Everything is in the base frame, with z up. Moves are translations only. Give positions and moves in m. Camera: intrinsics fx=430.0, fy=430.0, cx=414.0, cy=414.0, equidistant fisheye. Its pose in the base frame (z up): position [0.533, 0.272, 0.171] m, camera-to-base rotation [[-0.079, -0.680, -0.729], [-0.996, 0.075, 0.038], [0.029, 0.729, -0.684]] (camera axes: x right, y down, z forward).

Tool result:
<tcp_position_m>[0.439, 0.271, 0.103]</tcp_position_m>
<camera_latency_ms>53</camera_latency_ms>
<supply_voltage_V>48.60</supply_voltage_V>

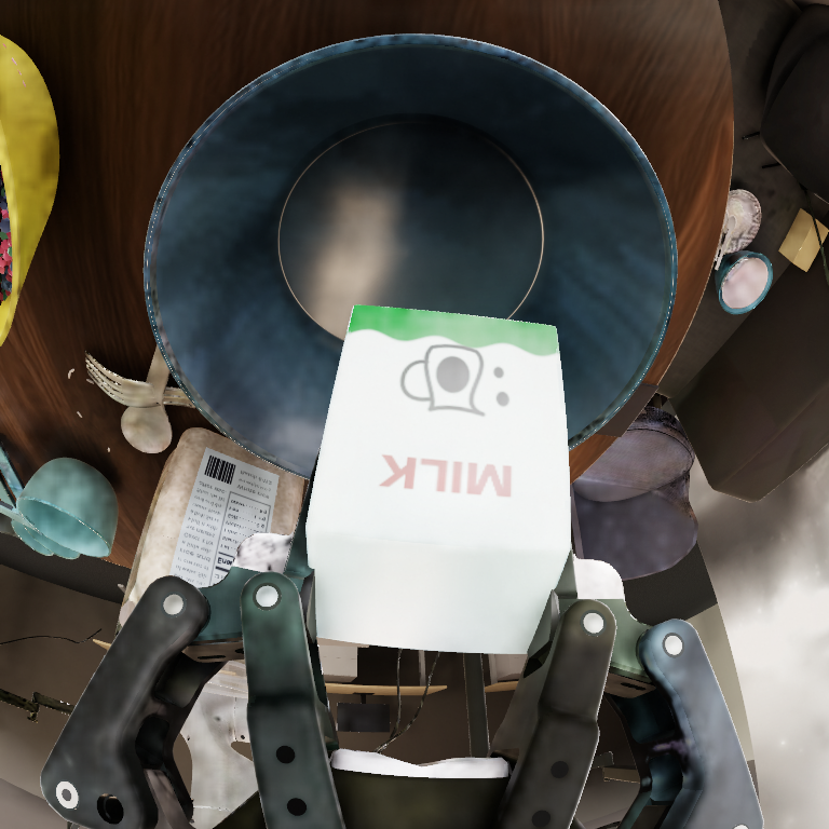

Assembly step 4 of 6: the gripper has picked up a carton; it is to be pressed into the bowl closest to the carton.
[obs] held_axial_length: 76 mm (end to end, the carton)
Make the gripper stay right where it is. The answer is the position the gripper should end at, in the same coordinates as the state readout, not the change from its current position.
[0.439, 0.271, 0.103]
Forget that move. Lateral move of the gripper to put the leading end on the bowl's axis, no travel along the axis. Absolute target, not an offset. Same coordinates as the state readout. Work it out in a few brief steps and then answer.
Now at [0.439, 0.271, 0.103]
Move by [0.001, 0.009, 0.000]
x: 0.439 + 0.001 = 0.440
y: 0.271 + 0.009 = 0.280
z: 0.103 + 0.000 = 0.103
=> [0.440, 0.280, 0.103]
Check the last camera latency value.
53 ms
